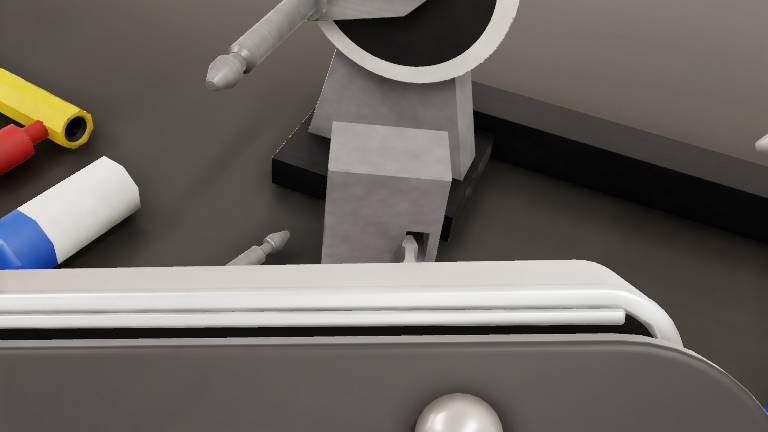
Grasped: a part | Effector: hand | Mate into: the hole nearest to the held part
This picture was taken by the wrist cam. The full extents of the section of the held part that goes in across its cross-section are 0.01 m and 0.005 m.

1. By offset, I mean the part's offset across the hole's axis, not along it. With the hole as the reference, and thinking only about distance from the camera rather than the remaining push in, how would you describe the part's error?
Closer to the camera than the target
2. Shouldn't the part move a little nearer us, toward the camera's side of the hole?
No
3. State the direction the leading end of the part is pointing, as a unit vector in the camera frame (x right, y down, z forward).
[0.02, -0.65, 0.76]
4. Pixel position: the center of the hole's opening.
[415, 246]
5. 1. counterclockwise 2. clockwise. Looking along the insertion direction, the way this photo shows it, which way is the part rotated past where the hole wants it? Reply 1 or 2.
1
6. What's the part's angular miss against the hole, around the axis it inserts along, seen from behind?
4 degrees counterclockwise
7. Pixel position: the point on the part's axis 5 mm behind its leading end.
[408, 253]
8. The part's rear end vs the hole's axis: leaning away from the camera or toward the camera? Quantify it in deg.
Toward, 1 deg
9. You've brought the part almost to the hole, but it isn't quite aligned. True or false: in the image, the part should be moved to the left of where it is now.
False
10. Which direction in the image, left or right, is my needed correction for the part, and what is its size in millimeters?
Right, 2.1 mm
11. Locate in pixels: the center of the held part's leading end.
[408, 242]
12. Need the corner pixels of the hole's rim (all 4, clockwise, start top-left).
[406, 231], [430, 232], [424, 261], [401, 259]
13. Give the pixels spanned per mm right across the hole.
3.2
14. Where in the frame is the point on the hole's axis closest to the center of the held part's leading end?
[415, 247]
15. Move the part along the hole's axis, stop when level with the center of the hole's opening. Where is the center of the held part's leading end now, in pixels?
[408, 241]
